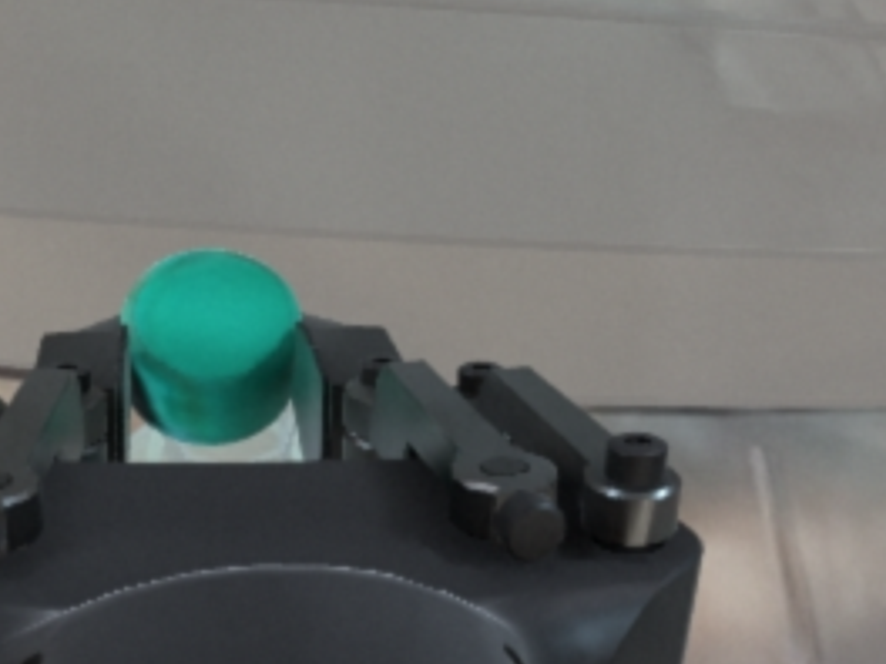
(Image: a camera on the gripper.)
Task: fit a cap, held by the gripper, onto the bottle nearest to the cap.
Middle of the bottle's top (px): (230,414)
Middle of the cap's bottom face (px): (209,372)
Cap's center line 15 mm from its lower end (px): (211,323)
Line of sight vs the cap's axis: 34°
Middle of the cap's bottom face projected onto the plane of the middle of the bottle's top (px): (206,428)
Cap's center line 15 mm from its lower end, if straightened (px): (211,323)
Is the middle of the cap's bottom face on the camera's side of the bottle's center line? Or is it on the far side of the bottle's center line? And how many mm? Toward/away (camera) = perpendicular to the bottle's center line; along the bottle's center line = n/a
Camera's side, 3.3 mm
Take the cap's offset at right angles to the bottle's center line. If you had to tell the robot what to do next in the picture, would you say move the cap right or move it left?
I'd say move it right.
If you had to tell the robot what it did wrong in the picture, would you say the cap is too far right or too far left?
I'd say it's too far left.
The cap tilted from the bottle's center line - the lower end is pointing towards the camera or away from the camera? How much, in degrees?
0°
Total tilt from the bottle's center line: 0°
